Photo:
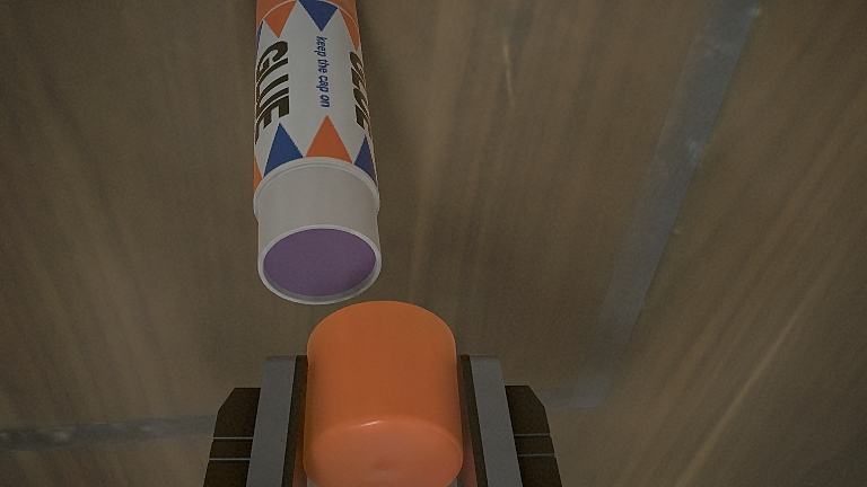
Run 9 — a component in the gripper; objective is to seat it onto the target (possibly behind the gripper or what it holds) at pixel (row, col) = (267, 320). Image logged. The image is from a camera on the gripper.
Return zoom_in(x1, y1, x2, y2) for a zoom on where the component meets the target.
zoom_in(140, 17, 610, 487)
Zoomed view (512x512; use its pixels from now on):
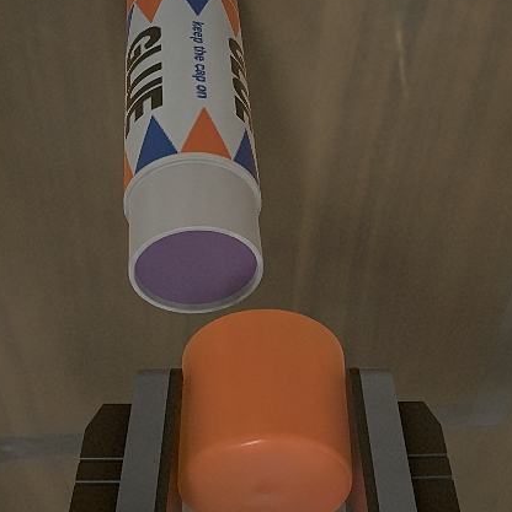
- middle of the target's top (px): (196, 272)
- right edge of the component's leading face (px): (343, 359)
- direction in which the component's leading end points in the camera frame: [-0.06, -0.69, 0.72]
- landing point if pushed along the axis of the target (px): (252, 260)
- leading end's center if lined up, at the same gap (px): (202, 375)

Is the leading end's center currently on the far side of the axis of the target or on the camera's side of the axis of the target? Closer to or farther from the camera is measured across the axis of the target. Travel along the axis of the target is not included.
camera's side

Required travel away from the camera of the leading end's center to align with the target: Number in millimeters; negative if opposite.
2.2

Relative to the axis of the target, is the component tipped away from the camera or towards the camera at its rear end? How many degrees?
towards, 5°

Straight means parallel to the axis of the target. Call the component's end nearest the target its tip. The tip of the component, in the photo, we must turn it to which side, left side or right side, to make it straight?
left

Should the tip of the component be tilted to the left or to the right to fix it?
The tip should be tilted to the left.
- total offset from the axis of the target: 10.6 mm
